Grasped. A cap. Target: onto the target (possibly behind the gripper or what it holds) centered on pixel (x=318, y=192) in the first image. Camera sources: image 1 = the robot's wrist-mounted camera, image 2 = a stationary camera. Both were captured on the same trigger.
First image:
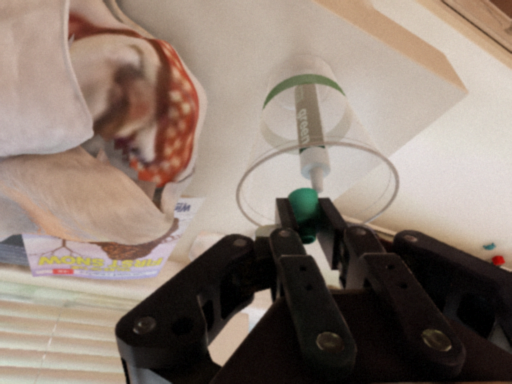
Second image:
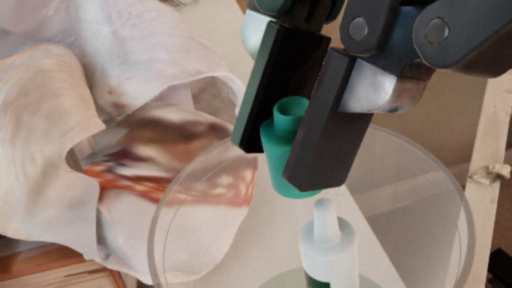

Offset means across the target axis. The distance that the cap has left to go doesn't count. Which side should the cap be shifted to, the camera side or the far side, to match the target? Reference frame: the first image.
The far side, 2.3 mm.
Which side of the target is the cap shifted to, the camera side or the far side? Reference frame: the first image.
The camera side, 2.3 mm.
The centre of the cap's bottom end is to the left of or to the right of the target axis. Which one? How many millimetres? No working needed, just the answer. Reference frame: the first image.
Left, 9.2 mm
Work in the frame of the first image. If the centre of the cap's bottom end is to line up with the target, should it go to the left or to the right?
Right
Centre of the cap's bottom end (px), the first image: x=302, y=196
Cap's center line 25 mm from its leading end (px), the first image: x=305, y=236
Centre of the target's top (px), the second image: x=323, y=201
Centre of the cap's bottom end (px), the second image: x=301, y=179
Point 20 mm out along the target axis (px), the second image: x=319, y=150
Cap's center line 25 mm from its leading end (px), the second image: x=293, y=113
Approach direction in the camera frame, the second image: [0.13, 0.76, 0.64]
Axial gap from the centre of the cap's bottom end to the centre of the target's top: 2.9 mm
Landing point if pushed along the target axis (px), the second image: x=301, y=186
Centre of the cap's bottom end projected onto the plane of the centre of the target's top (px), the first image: x=301, y=192
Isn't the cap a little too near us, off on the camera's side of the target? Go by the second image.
No
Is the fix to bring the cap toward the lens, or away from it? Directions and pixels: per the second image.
Toward the lens, 7.2 mm.
